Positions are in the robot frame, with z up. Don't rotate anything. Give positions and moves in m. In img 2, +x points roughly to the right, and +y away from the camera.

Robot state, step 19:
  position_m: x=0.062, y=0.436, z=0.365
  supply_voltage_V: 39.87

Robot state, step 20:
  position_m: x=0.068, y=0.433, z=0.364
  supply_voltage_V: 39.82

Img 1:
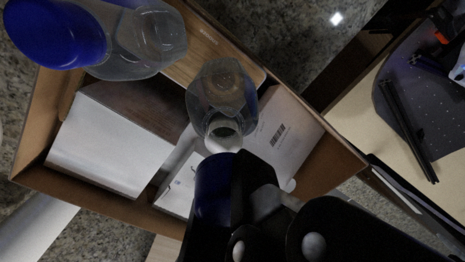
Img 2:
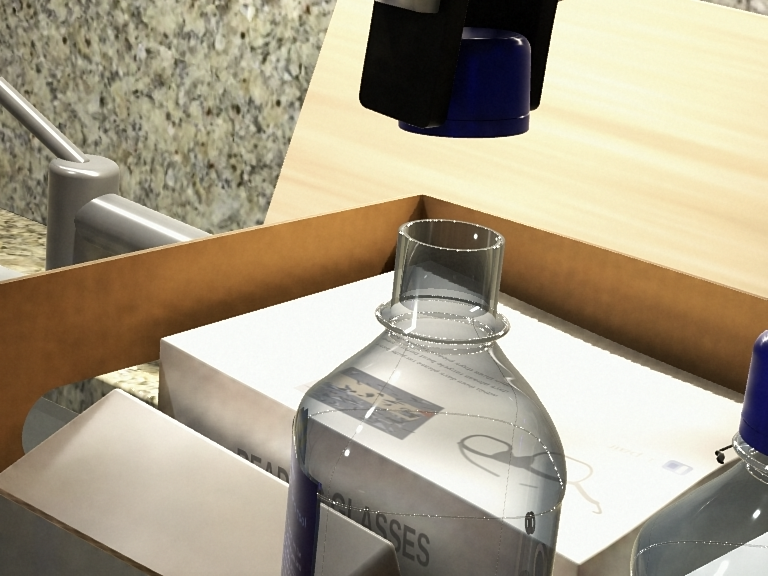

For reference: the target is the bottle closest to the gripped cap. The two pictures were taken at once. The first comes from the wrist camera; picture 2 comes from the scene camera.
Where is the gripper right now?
x=0.068, y=0.433, z=0.364
